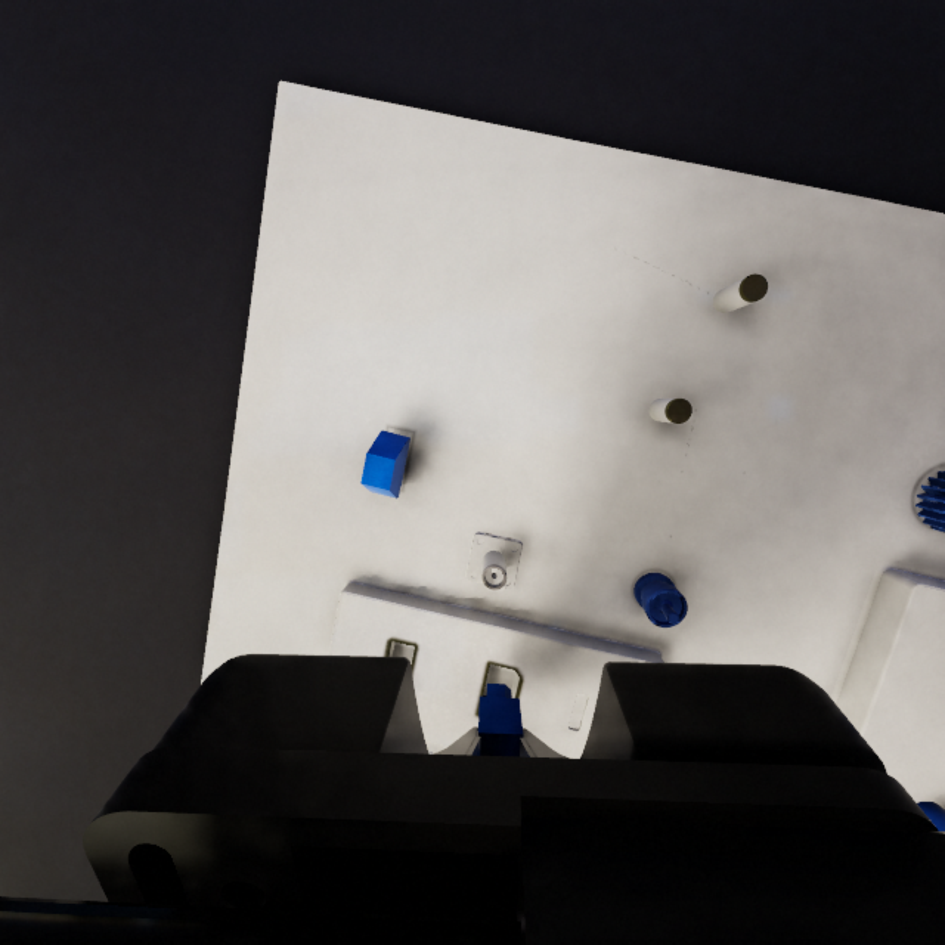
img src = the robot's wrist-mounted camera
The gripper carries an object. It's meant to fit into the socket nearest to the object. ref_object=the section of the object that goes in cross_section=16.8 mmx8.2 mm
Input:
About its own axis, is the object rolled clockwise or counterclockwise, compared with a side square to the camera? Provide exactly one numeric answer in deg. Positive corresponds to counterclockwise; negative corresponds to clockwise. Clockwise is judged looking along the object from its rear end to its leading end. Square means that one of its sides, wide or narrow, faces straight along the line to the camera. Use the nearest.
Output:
-1
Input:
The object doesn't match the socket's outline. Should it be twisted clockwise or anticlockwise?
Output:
clockwise
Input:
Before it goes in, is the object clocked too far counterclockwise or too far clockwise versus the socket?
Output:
counterclockwise
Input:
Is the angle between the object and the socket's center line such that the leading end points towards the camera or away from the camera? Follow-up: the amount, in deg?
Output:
0°
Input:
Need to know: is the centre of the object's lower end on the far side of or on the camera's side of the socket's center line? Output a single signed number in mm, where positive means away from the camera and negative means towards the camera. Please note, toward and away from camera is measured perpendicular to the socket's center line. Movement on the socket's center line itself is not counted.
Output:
-4.7
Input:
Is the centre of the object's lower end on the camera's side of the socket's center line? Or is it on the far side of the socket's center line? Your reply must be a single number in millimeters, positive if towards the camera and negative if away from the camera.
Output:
+4.7
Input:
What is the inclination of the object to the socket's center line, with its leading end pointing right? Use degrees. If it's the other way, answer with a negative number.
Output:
-1
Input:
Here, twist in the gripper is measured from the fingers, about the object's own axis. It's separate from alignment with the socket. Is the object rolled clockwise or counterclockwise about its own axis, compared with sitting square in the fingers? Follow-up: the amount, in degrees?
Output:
0°
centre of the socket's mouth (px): (500, 693)
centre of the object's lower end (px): (498, 707)
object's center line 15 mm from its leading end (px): (499, 740)
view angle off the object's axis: 35°
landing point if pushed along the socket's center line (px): (499, 681)
